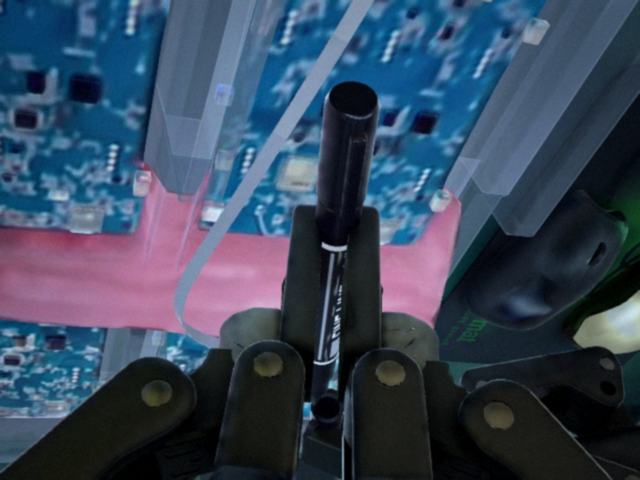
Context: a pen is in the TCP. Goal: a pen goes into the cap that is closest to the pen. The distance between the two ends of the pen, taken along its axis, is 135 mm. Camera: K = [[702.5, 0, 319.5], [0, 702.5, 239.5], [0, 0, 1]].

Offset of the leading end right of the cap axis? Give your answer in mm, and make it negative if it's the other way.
-4.5
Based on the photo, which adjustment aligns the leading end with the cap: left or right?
Right
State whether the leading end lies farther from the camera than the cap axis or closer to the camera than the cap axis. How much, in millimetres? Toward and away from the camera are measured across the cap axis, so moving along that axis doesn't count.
Farther, 0.1 mm
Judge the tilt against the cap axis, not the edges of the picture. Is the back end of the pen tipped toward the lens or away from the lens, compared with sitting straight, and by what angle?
Toward the lens, 6°
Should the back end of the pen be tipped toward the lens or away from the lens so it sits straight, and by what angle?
Away from the lens, 6°
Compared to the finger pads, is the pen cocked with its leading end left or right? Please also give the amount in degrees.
Left, 1°
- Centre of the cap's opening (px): (327, 407)
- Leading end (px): (314, 404)
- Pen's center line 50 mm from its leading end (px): (323, 331)
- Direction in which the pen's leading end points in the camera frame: [-0.06, 0.58, 0.81]
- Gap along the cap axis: 0.8 mm
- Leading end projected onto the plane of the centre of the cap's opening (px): (313, 405)
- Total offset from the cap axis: 4.5 mm
